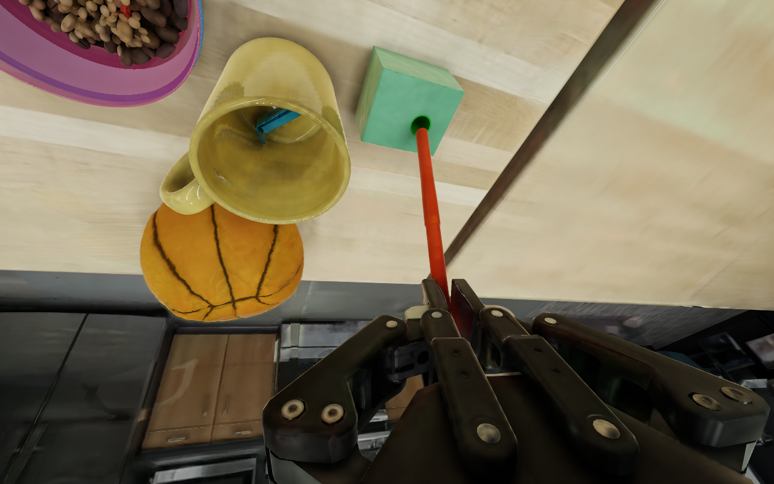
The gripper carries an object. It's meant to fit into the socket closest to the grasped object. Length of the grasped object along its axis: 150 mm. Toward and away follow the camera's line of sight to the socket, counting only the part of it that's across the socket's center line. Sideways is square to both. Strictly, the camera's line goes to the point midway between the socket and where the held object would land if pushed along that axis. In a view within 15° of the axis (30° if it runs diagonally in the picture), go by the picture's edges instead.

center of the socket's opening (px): (420, 125)
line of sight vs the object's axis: 41°
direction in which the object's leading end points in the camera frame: [-0.03, -0.87, 0.50]
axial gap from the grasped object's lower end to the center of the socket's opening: 9.7 mm
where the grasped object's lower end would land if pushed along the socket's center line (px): (418, 126)
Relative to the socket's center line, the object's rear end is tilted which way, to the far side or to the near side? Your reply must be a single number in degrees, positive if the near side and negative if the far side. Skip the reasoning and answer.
-5
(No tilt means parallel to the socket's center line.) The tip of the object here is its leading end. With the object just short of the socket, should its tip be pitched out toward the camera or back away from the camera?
Back away from the camera
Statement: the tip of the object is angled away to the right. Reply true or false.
true
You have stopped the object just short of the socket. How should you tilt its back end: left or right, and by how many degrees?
Right, 12°
